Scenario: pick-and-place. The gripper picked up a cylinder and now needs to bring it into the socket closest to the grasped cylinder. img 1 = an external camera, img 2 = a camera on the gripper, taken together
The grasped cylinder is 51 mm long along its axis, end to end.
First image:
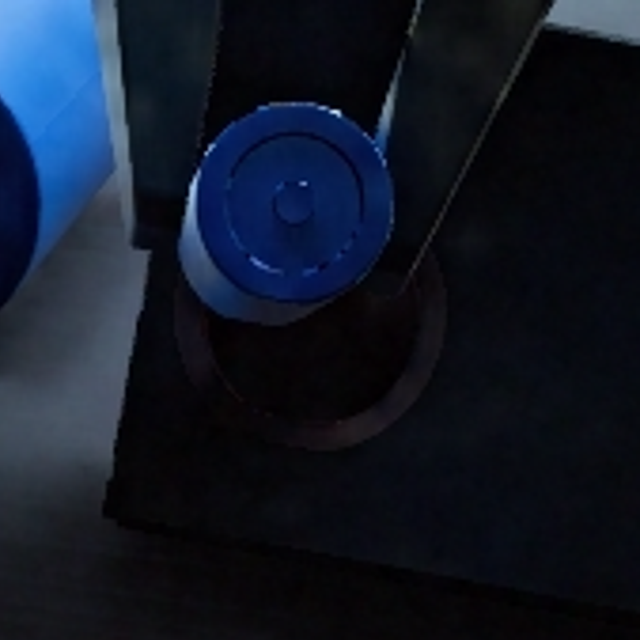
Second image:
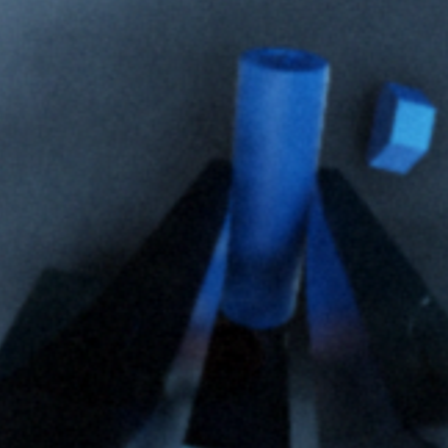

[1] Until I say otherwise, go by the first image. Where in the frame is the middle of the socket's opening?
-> (310, 313)
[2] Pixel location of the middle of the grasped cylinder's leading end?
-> (264, 237)
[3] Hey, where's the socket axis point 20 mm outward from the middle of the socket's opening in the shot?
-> (305, 309)
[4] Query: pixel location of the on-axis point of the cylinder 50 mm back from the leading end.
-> (294, 205)
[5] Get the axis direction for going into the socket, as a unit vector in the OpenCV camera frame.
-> [0.03, -0.03, 1.00]
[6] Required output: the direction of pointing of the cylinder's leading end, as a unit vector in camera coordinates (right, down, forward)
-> [-0.04, -0.02, 1.00]
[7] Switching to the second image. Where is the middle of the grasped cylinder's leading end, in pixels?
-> (256, 308)
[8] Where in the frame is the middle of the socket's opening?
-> (222, 351)
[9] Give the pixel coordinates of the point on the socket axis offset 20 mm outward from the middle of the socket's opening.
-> (236, 279)
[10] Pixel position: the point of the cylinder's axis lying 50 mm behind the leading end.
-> (283, 59)
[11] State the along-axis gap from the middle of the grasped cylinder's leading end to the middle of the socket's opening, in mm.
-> 17 mm
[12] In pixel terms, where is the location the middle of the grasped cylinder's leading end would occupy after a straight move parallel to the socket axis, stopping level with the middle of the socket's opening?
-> (241, 370)
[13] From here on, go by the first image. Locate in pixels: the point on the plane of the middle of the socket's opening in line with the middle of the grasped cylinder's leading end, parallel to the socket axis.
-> (270, 244)
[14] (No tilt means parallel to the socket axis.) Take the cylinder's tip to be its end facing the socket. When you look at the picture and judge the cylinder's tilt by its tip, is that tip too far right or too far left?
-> The tip is too far left.
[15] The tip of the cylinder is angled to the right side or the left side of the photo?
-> It is angled to the left side.
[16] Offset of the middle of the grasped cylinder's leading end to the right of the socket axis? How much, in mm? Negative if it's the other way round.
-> -3
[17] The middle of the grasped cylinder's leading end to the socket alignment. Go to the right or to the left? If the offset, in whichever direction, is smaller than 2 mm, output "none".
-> right
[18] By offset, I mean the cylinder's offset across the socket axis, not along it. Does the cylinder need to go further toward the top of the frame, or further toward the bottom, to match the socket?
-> Further toward the bottom
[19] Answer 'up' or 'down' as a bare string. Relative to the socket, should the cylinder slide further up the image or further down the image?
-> down
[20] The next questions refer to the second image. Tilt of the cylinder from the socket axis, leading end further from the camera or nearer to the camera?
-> further
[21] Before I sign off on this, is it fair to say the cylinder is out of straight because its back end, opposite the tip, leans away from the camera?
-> No
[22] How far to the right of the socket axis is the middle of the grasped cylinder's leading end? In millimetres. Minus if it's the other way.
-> 5
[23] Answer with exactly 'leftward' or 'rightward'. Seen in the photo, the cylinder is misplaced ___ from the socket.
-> rightward
